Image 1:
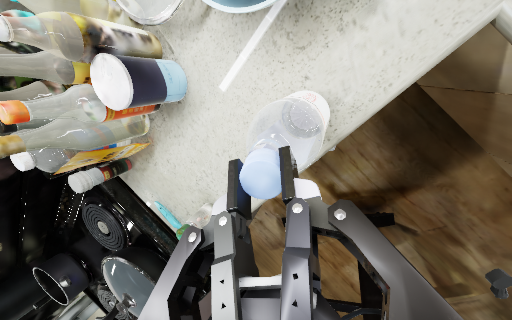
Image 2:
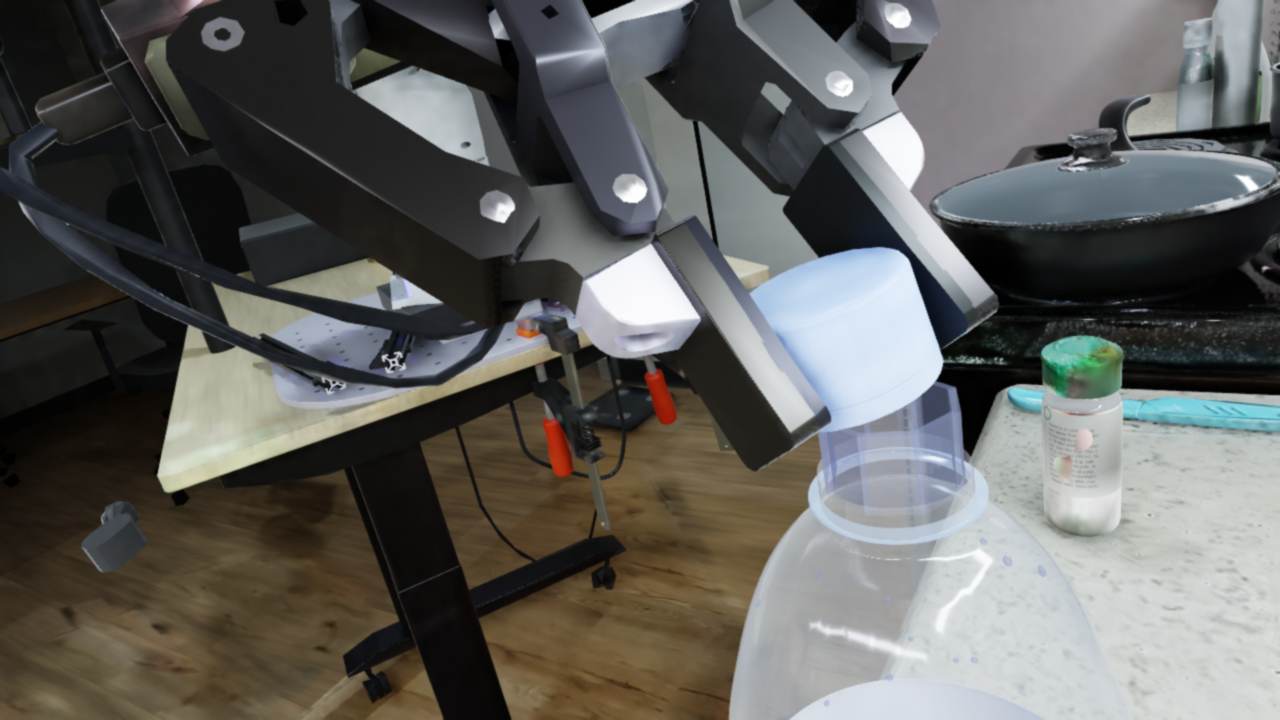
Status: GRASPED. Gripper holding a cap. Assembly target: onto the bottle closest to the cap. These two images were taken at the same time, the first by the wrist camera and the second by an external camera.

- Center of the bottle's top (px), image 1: (259, 164)
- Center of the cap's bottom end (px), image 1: (265, 167)
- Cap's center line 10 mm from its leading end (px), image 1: (263, 174)
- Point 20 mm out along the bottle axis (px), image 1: (249, 175)
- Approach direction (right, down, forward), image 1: [0.35, -0.35, 0.87]
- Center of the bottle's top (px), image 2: (886, 403)
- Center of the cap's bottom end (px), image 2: (850, 384)
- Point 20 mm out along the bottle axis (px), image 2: (875, 293)
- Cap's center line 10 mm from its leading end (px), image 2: (831, 331)
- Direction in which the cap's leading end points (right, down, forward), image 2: [0.39, 0.86, 0.31]
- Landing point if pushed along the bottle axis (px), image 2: (854, 414)
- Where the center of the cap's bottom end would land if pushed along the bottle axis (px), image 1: (267, 164)
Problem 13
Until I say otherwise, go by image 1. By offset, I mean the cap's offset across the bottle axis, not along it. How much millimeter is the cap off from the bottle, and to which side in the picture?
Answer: 6 mm to the right
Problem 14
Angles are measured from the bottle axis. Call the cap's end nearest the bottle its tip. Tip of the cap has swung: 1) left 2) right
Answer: 1
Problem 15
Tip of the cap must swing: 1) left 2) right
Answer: 2
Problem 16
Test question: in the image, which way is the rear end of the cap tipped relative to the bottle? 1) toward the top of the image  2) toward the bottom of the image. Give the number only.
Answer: 2
